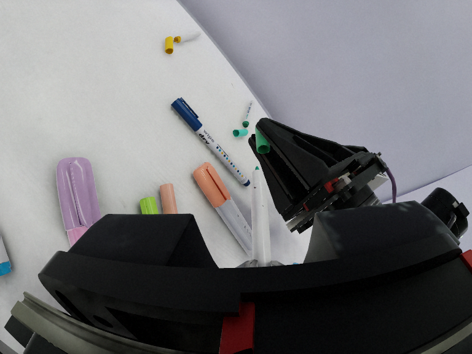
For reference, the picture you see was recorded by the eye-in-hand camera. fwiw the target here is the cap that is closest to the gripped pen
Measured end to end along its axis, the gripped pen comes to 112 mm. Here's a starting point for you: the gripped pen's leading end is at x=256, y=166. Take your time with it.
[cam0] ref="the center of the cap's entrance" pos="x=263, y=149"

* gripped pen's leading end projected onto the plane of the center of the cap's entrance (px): x=255, y=148
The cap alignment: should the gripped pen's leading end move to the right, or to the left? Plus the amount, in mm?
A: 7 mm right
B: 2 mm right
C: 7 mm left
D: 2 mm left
A
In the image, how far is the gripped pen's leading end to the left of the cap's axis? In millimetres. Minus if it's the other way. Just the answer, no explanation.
+7
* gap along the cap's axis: 21 mm
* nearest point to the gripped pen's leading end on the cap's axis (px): x=265, y=167
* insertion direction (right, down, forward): [0.01, -0.78, 0.62]
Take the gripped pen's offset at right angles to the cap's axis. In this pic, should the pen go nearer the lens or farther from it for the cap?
Farther
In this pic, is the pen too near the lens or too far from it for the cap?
Too near
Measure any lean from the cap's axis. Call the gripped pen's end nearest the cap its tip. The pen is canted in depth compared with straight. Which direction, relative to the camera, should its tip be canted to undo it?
Away from the camera
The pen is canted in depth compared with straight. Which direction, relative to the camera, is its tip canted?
Toward the camera
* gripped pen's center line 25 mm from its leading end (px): x=258, y=193
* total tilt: 6°
